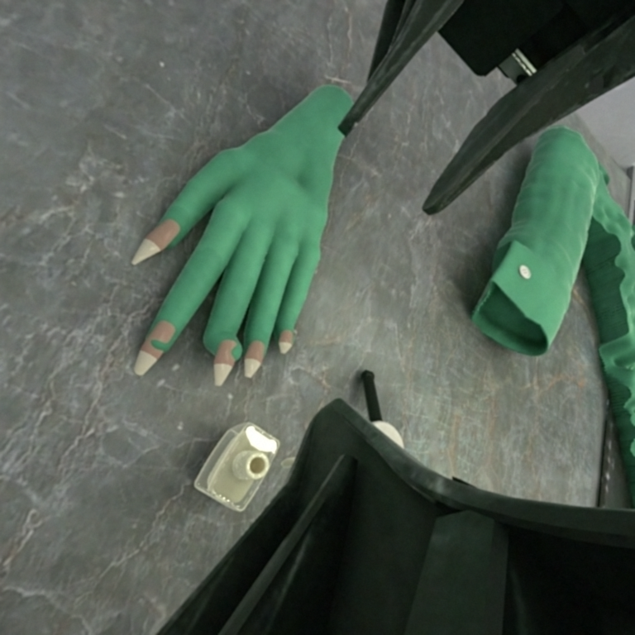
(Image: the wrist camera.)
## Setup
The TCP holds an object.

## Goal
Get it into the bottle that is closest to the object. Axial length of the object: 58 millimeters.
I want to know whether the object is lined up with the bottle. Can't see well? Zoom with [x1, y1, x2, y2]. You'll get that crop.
[210, 410, 310, 510]
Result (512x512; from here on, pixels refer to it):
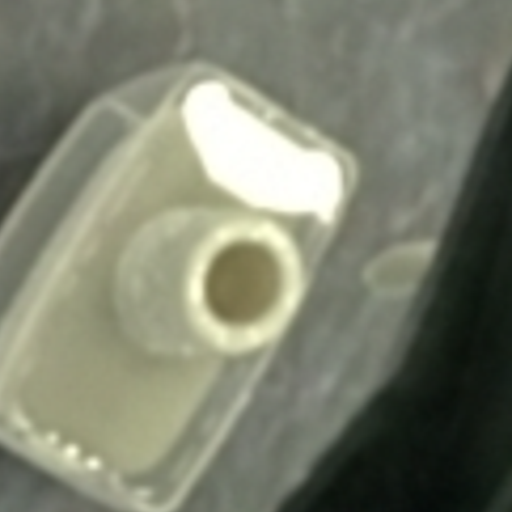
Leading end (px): [378, 273]
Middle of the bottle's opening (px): [243, 282]
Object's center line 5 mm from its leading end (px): [411, 268]
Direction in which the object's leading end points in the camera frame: [-0.55, 0.34, 0.77]
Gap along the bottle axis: 22 mm
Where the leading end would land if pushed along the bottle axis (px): [263, 274]
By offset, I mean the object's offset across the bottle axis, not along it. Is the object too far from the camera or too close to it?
Too far from the camera, by 2 mm.
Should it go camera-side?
Yes.
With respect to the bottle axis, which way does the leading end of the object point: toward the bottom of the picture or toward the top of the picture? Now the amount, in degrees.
3° down
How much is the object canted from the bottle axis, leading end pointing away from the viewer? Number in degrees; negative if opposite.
-3
